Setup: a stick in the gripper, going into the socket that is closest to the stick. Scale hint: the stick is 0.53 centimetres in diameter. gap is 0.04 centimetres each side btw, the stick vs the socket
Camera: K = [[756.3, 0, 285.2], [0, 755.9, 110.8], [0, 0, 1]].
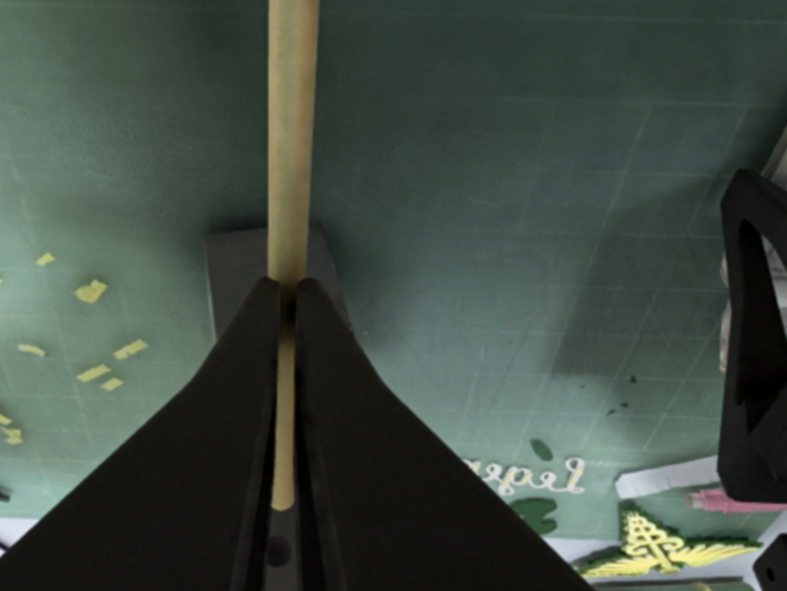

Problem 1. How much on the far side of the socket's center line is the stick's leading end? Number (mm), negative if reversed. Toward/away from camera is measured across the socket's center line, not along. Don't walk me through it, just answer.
1.9
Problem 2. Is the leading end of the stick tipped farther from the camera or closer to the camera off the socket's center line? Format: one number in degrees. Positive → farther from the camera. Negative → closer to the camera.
0
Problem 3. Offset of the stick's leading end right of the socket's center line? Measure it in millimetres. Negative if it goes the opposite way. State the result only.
0.6
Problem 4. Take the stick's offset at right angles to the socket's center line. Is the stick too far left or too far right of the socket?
right
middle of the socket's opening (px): (277, 551)
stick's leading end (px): (281, 497)
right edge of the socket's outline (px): (292, 551)
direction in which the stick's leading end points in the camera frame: [-0.02, 0.79, 0.61]
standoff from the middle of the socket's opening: 19.7 mm
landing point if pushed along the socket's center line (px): (280, 541)
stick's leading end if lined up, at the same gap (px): (277, 507)
